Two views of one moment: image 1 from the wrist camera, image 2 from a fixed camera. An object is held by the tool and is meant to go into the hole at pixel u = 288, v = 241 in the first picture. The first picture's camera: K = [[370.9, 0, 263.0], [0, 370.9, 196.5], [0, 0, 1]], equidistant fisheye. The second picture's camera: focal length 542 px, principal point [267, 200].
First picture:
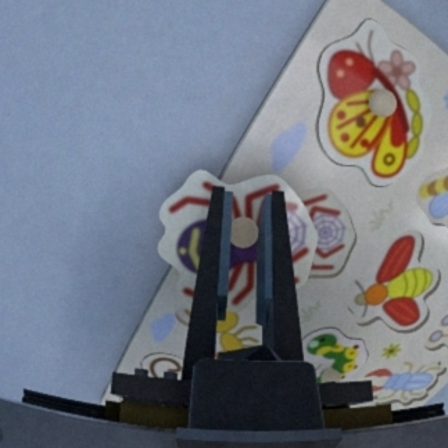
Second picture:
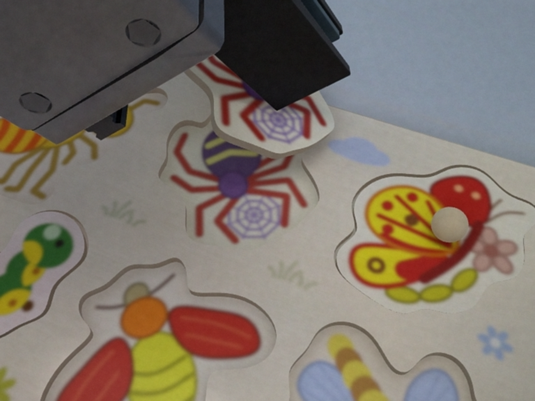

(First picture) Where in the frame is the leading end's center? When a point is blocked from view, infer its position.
[236, 240]

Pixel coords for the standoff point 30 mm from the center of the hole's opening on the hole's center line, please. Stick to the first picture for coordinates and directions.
[297, 274]

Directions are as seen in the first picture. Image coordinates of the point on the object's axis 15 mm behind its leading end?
[237, 243]

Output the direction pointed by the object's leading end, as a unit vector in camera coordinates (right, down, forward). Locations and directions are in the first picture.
[-0.10, 0.03, 0.99]

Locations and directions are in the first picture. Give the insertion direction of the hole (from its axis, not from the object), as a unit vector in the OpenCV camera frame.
[-0.08, -0.36, 0.93]

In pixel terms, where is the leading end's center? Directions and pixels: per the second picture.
[260, 85]

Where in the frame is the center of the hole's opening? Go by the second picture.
[242, 168]

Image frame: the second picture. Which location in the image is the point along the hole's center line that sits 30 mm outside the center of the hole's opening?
[238, 116]

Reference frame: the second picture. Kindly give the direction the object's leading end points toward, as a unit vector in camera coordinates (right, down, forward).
[-0.39, 0.51, 0.76]

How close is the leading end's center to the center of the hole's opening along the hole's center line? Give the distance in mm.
18.0 mm

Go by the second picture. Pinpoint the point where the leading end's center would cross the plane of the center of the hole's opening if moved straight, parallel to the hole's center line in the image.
[260, 116]

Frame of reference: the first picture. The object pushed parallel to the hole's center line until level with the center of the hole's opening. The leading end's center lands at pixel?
[236, 222]

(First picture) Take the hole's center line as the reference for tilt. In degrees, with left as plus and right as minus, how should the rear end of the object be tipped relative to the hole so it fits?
+5°

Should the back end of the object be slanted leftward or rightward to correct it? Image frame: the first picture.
It should be slanted leftward.

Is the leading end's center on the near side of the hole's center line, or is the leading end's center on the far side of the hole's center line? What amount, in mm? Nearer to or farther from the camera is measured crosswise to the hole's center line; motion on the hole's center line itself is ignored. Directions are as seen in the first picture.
Near side, 14.3 mm

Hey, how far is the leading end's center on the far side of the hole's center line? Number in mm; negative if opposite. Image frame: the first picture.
-14.3

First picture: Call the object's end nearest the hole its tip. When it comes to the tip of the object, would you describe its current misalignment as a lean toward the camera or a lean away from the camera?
Away

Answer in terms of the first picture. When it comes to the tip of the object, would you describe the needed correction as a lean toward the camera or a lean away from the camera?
Toward

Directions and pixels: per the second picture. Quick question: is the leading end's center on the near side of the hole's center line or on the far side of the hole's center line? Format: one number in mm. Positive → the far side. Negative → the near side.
25.8

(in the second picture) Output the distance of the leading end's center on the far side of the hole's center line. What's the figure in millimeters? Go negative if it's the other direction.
25.8
